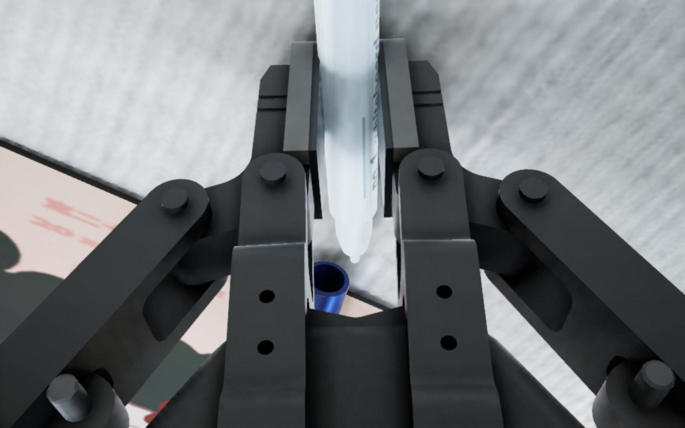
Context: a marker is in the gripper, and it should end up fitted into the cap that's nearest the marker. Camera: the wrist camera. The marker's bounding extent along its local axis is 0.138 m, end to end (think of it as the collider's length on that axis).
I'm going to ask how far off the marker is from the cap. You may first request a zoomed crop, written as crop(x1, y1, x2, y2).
crop(270, 170, 430, 330)
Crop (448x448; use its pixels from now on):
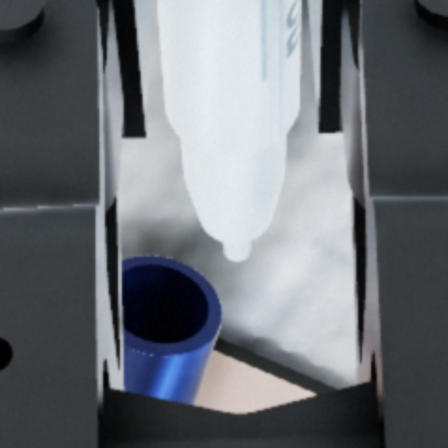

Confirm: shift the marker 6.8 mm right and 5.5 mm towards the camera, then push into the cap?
No. That move goes the wrong way. Swing the marker's tail end 11° right and 11° away from the camera, pivoting on its leading end. Move the marker 6.8 mm left and 5.5 mm towards the camera. Then guide it straight in.
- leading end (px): [236, 250]
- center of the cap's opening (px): [158, 303]
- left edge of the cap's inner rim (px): [108, 288]
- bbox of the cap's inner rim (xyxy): [107, 264, 208, 343]
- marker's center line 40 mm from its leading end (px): [229, 14]
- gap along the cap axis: 6.0 mm
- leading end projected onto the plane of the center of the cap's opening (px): [225, 285]
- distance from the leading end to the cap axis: 8.7 mm
